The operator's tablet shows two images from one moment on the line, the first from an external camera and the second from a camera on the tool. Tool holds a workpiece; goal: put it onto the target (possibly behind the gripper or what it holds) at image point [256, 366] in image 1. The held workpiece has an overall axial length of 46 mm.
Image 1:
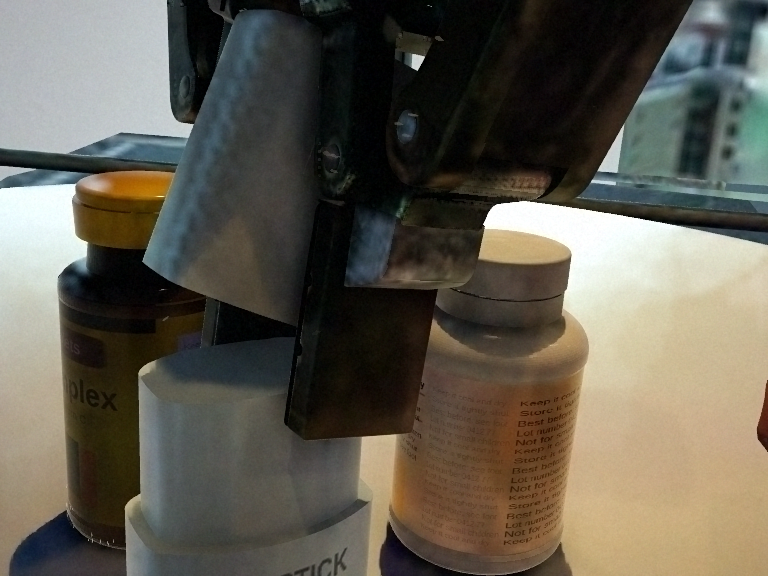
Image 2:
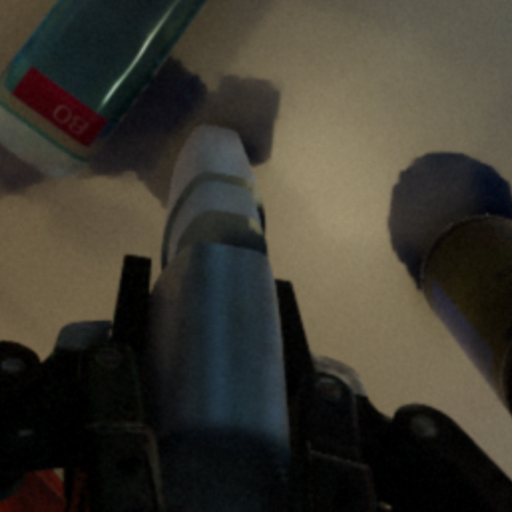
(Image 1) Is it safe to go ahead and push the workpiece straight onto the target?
Not yet. Swing the workpiece's tail end 19° to the left and 12° nearer to the camera, pivoting on its leading end. Move the workpiece 2.4 mm to the left and 0.7 mm further from the camera. Then slide it straight on.
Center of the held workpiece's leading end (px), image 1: (271, 307)
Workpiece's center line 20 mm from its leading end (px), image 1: (313, 199)
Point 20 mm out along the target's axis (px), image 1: (258, 258)
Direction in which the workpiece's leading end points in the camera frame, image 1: [-0.36, 0.93, 0.05]
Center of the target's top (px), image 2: (215, 285)
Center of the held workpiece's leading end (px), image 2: (208, 311)
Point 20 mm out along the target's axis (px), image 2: (218, 322)
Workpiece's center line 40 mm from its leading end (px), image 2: (206, 478)
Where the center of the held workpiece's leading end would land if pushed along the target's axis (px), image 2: (208, 290)
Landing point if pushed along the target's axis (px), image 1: (270, 368)
